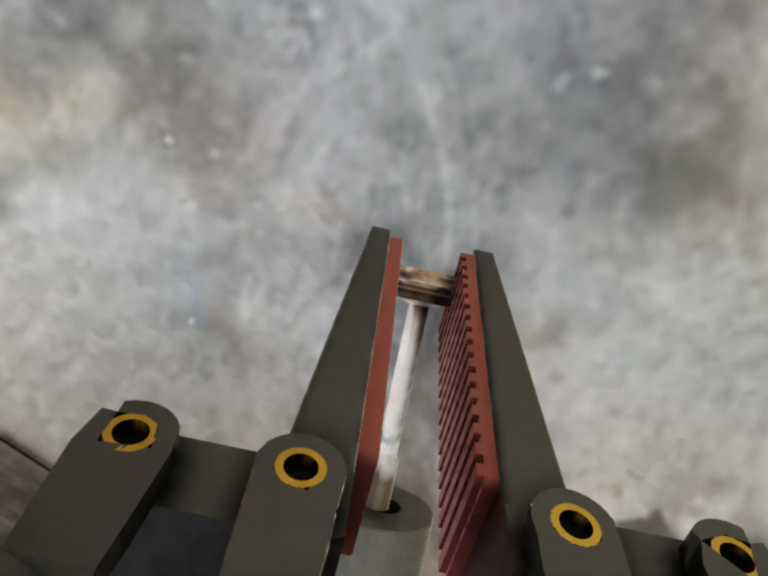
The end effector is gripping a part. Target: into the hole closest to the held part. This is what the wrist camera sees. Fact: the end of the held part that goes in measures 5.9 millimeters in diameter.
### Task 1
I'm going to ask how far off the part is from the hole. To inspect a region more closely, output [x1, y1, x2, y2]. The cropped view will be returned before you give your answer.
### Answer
[270, 360, 450, 540]
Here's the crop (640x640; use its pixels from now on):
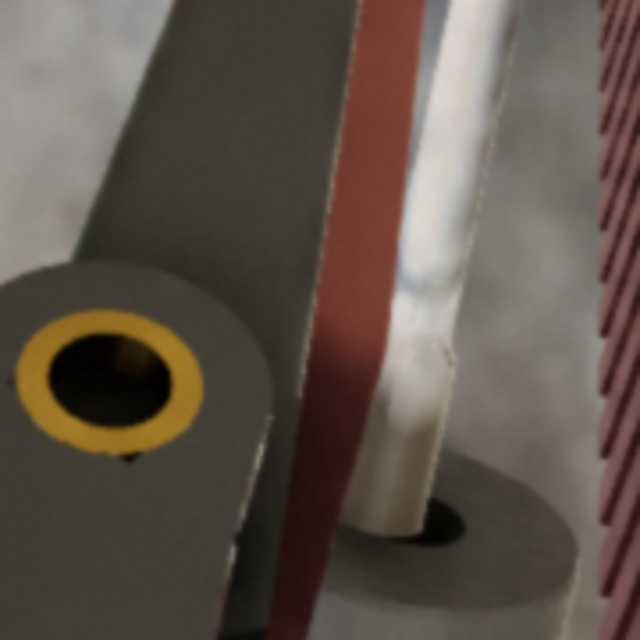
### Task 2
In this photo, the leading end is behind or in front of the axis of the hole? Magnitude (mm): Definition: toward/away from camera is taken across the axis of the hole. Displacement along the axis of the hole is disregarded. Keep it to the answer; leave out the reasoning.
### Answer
in front, 4.5 mm
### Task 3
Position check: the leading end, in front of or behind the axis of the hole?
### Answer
in front
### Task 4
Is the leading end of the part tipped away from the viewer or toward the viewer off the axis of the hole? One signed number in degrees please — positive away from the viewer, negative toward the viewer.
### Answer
-7
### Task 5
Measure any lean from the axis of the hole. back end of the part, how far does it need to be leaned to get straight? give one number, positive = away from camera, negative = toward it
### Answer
-7°
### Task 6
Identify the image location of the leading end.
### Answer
(376, 518)
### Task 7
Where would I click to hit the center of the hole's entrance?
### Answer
(409, 517)
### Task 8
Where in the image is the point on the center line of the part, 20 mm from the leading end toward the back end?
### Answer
(441, 216)
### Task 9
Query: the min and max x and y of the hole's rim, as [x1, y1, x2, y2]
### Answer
[352, 489, 466, 546]
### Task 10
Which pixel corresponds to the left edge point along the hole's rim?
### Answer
(353, 504)
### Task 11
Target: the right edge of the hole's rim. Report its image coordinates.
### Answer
(466, 530)
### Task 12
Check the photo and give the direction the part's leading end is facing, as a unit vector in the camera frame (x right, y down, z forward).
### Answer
[-0.21, 0.98, 0.00]
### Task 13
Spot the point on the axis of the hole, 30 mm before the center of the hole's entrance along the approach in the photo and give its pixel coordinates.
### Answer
(496, 88)
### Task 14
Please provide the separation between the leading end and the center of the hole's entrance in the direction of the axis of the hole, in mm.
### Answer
1.6 mm
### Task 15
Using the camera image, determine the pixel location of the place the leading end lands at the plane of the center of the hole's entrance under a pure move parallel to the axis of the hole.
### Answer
(371, 541)
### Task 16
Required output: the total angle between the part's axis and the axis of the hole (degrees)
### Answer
7°
